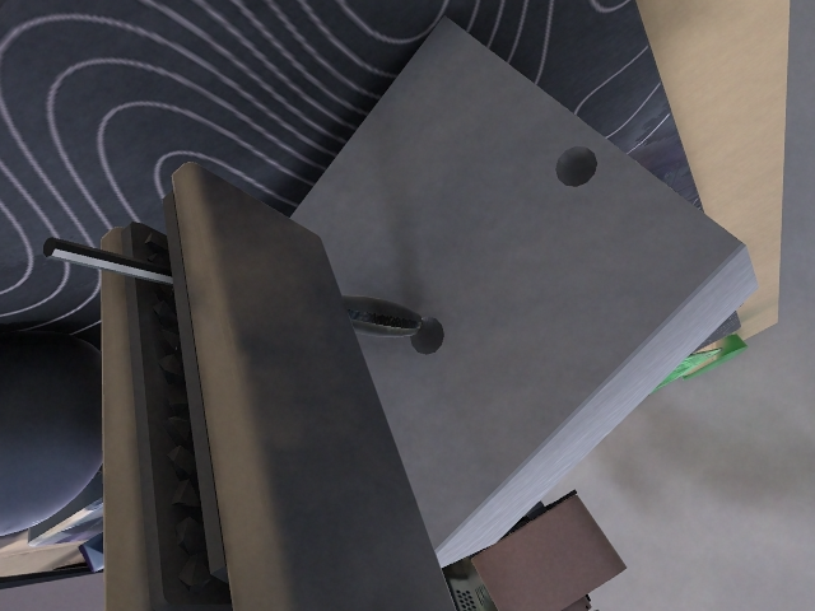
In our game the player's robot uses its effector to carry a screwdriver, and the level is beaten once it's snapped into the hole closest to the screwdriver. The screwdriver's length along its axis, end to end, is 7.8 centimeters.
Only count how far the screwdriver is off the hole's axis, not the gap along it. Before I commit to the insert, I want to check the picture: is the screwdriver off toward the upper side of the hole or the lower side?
It's off toward the upper side in the picture.
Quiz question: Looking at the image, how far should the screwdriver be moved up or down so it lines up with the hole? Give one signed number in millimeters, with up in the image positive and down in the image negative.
-2 mm
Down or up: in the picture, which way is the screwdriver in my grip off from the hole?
up
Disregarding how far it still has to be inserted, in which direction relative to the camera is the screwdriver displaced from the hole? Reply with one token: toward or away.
away
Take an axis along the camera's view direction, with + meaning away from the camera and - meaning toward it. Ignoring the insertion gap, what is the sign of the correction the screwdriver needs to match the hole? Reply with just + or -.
-
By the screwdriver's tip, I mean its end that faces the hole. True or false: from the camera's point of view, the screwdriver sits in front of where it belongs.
False
